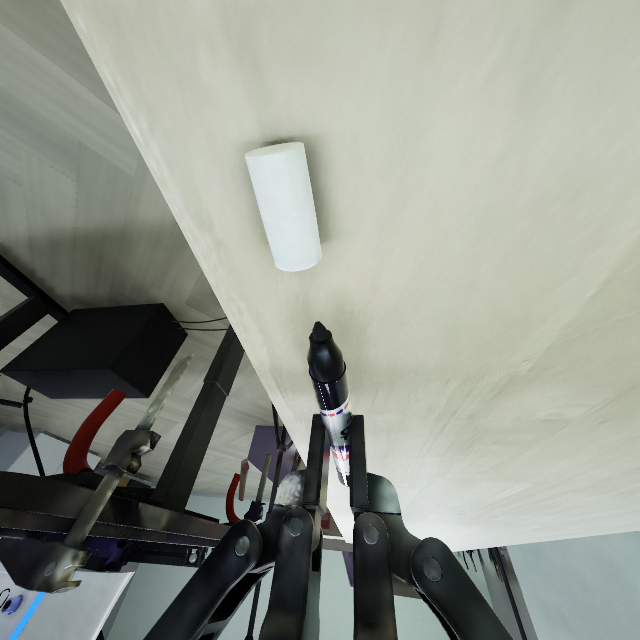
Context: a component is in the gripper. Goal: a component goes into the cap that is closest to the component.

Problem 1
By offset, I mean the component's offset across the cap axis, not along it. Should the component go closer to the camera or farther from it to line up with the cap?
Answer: Farther

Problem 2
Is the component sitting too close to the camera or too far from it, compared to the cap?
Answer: Too close

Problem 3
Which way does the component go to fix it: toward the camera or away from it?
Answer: Away from the camera, 10 mm.

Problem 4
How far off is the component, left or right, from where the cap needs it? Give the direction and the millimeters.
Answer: 2 mm right

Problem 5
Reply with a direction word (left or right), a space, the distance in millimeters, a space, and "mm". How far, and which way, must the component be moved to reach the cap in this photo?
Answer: left 2 mm

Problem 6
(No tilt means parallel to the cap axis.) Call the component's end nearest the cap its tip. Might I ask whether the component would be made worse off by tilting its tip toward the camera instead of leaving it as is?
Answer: No

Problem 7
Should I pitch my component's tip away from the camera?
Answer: No.

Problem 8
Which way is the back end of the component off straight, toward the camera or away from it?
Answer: Toward the camera, by 5°.
